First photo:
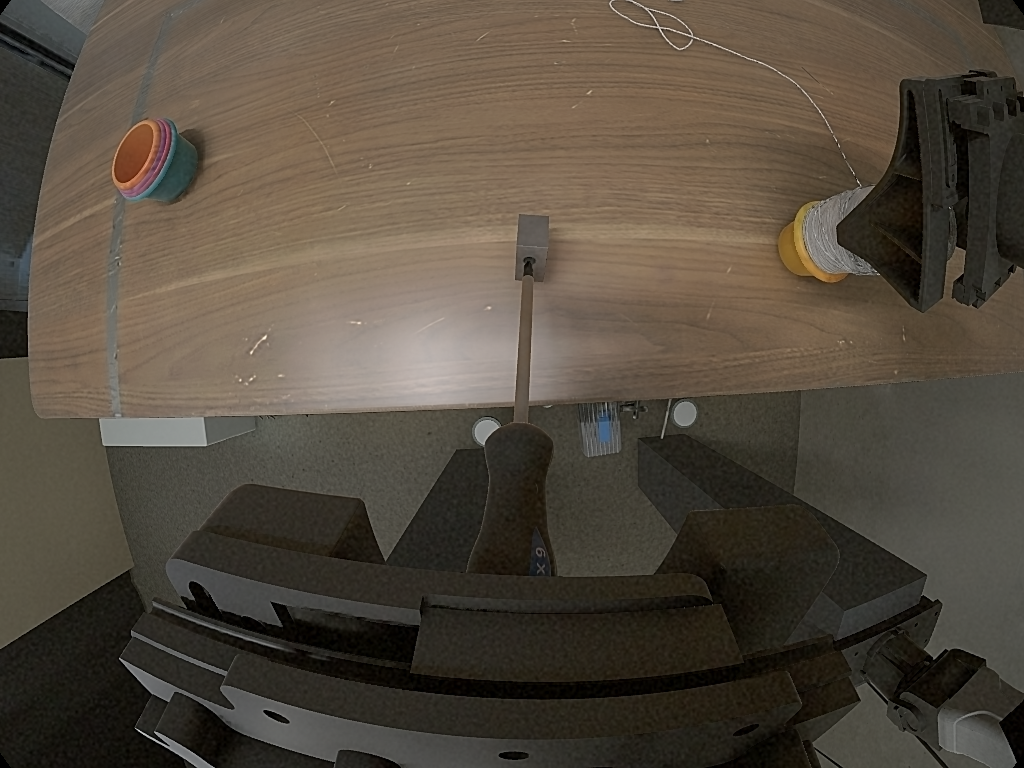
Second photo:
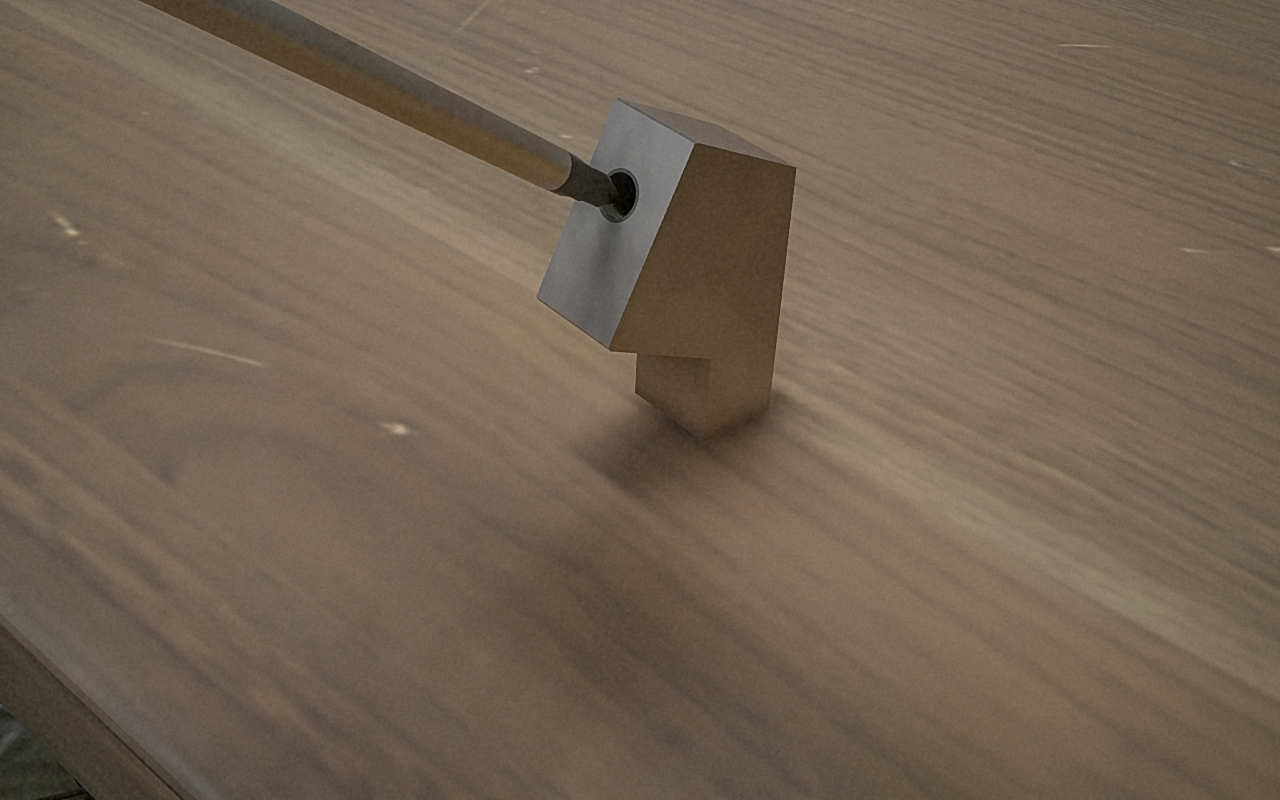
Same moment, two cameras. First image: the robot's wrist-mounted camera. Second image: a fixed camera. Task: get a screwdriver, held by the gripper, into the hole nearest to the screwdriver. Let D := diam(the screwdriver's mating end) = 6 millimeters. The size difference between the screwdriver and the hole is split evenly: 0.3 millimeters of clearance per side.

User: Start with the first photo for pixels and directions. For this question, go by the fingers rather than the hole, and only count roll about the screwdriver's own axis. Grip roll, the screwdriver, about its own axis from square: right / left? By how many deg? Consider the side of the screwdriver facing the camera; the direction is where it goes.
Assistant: 10 deg left
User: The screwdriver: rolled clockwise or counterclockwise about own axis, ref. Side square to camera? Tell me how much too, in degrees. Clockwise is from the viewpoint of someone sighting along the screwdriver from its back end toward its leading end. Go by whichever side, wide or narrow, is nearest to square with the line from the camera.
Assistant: Can't tell exactly from this view: somewhere between 6 deg clockwise and 29 deg counterclockwise. A closer look or another angle would help.
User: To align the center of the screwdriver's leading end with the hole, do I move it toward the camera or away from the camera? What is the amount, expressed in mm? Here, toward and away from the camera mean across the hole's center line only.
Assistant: 1 mm toward
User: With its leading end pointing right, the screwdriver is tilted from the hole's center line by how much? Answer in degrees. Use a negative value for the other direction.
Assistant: 0
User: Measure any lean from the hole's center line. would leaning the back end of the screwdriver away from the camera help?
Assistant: yes
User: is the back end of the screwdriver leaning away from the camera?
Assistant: no
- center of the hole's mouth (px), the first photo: [529, 260]
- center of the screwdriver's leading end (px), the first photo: [528, 261]
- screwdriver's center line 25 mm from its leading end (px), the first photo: [527, 294]
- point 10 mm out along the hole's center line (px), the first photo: [528, 275]
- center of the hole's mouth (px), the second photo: [618, 195]
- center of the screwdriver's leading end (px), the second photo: [614, 198]
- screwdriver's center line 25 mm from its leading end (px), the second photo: [500, 143]
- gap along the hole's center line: 0 mm
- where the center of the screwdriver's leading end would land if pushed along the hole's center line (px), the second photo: [615, 198]
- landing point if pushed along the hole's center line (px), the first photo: [528, 261]
